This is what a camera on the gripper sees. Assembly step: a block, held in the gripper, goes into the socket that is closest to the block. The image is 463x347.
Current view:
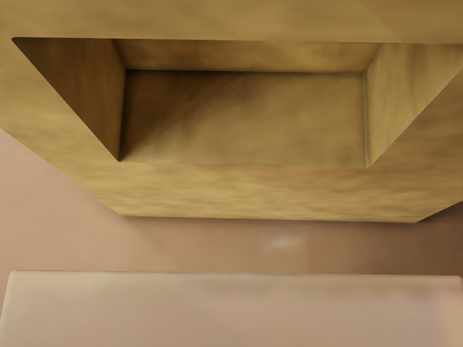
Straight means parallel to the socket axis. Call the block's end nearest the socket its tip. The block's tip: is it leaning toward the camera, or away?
away
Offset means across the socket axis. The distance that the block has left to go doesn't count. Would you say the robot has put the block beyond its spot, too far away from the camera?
Yes
